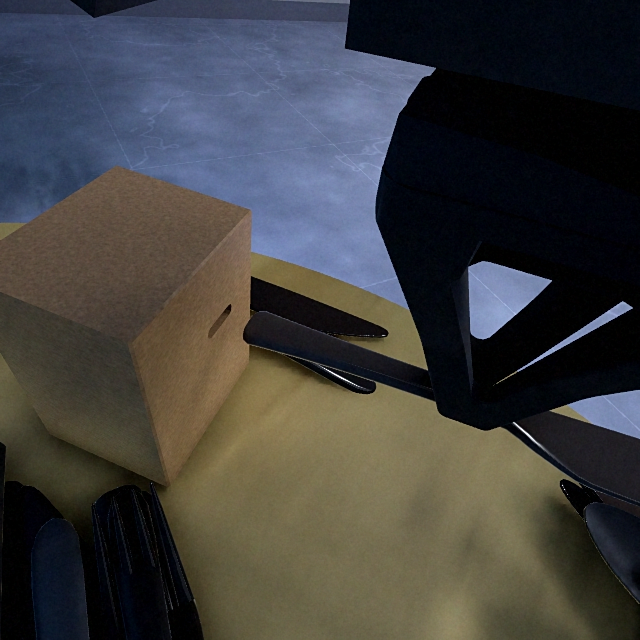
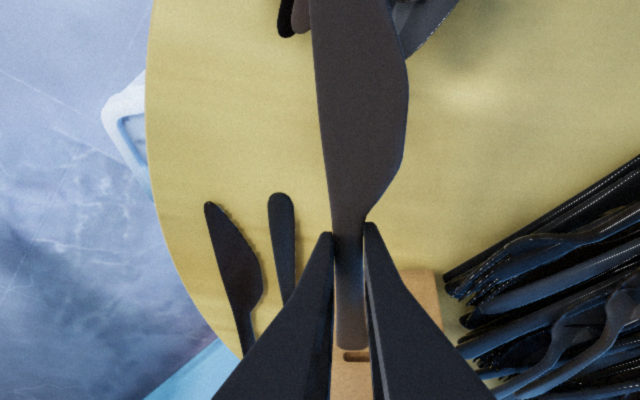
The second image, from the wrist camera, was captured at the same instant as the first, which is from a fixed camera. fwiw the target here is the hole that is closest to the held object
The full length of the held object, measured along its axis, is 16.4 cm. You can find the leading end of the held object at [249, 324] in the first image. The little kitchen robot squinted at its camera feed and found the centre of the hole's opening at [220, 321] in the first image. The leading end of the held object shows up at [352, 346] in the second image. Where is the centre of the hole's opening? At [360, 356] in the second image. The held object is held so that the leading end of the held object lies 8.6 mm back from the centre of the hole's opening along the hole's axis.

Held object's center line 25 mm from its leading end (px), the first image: [323, 350]
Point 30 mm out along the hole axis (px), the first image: [308, 354]
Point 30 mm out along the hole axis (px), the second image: [359, 317]
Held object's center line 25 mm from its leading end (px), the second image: [351, 314]
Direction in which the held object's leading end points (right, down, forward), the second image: [0.07, 0.69, 0.72]
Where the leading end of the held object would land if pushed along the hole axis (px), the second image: [353, 356]
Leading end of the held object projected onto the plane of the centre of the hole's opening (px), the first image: [224, 315]
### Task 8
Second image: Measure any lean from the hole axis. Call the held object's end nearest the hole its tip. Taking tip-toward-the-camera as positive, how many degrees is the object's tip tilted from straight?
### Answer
-3 degrees
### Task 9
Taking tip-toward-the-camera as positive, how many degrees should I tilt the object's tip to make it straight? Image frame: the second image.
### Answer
3 degrees
